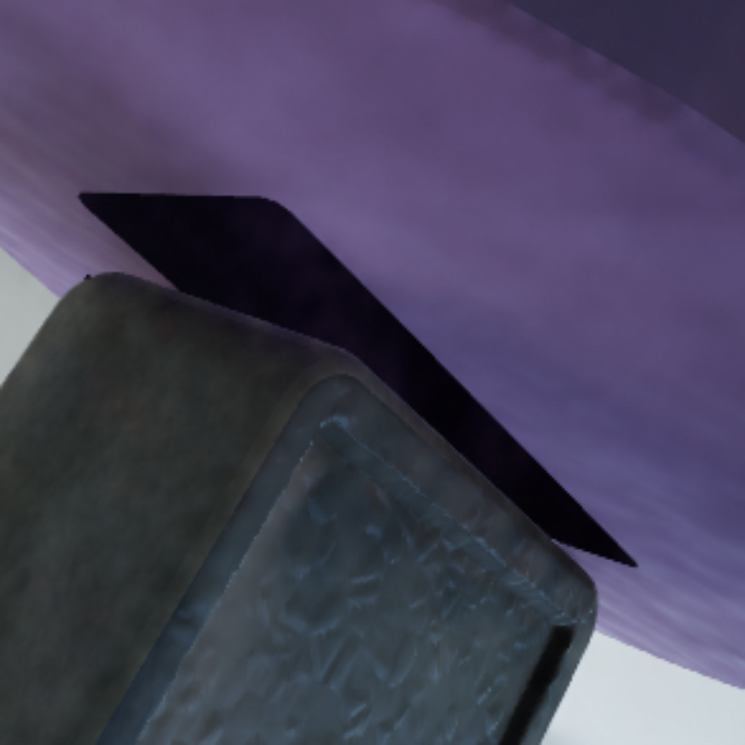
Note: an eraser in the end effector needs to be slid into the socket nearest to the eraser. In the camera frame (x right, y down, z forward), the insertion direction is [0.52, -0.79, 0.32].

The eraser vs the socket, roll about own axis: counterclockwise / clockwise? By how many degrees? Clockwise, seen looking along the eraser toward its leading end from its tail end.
Clockwise, 8 degrees

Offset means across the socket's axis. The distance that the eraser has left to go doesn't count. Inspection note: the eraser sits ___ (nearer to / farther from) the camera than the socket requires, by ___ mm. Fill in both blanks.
Farther from, 2 mm

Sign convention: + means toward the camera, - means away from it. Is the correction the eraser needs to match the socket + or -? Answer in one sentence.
The correction is +.

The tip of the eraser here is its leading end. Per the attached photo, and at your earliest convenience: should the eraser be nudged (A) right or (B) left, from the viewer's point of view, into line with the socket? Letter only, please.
B

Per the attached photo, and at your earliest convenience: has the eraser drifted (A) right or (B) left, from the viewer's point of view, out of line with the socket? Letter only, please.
A

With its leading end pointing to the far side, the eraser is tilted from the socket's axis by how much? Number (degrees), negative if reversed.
-4

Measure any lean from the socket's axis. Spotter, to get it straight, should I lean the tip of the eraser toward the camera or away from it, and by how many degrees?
Away from the camera, 4°

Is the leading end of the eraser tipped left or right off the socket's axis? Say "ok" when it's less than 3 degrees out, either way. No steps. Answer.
ok

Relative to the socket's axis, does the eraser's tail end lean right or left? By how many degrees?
Right, 1 degree

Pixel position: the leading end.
[366, 428]

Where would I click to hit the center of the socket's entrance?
[357, 382]

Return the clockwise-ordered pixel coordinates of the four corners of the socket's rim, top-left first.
[67, 191], [277, 197], [646, 572], [403, 488]

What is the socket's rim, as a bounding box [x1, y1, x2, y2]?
[67, 191, 646, 572]

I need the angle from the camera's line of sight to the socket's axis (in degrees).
75 degrees

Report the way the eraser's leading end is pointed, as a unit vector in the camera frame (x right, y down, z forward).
[0.51, -0.82, 0.26]

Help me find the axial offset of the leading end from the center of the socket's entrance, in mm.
2 mm

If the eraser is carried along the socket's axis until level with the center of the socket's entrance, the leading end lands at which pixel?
[380, 404]
